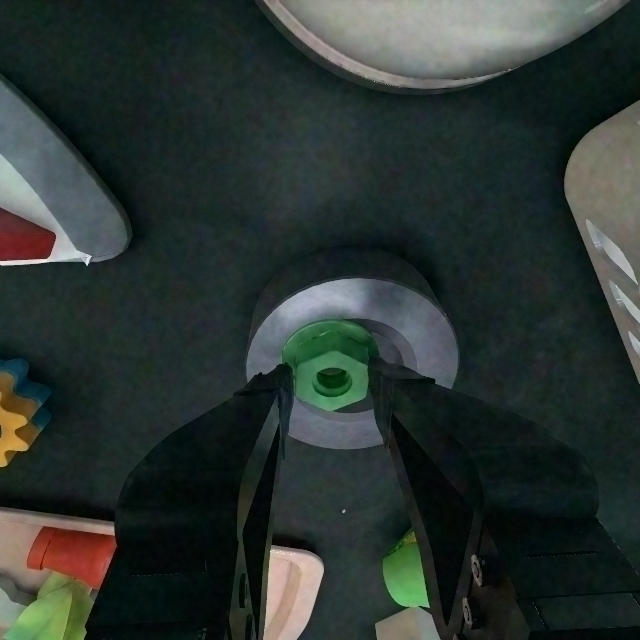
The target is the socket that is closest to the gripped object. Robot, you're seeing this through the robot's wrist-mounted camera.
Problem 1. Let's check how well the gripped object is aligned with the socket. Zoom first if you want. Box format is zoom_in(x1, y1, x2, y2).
zoom_in(180, 190, 470, 480)
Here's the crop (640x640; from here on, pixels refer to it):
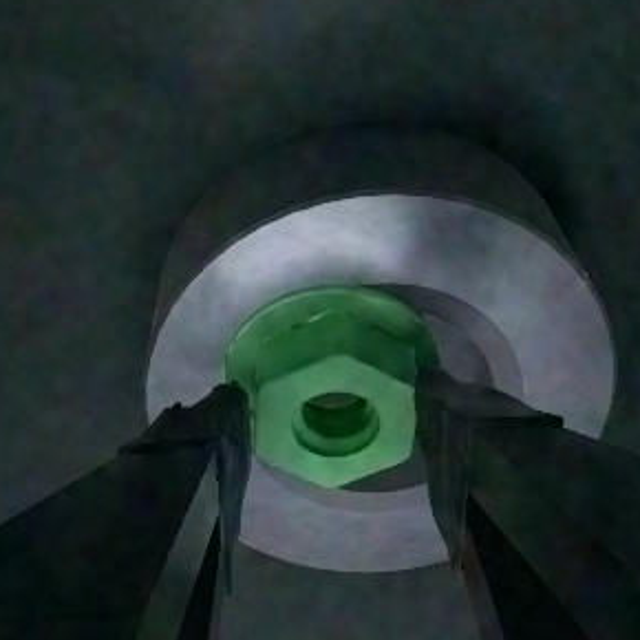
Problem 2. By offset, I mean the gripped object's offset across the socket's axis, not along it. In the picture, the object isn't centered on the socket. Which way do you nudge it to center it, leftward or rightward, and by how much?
Rightward, 7.1 mm
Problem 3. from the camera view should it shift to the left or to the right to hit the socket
to the right
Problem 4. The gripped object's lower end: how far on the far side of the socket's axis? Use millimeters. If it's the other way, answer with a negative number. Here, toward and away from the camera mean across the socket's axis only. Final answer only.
-9.7
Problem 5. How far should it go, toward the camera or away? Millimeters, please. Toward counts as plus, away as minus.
-9.7 mm
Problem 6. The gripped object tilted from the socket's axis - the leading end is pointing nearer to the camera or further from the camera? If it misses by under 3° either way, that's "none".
nearer
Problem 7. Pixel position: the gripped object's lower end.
(331, 371)
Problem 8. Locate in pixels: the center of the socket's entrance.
(380, 406)
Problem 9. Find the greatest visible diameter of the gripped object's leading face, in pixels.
217 px
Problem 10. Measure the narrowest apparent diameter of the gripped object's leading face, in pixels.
167 px
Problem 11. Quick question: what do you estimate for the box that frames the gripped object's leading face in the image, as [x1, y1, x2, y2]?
[223, 282, 439, 450]
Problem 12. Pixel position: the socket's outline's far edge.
(390, 492)
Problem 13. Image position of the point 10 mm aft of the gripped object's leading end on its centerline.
(335, 414)
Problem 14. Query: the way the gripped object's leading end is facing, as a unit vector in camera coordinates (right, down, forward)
[-0.03, -0.57, 0.82]
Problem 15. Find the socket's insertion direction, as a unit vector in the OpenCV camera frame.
[-0.04, -0.51, 0.86]
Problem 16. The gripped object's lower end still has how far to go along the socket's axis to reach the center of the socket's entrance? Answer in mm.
2.0 mm
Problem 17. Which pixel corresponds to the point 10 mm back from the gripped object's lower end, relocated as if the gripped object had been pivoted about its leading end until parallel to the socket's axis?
(335, 410)
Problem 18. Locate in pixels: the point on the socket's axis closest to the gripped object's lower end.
(381, 414)
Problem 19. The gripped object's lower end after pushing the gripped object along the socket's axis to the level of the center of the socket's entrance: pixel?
(331, 364)
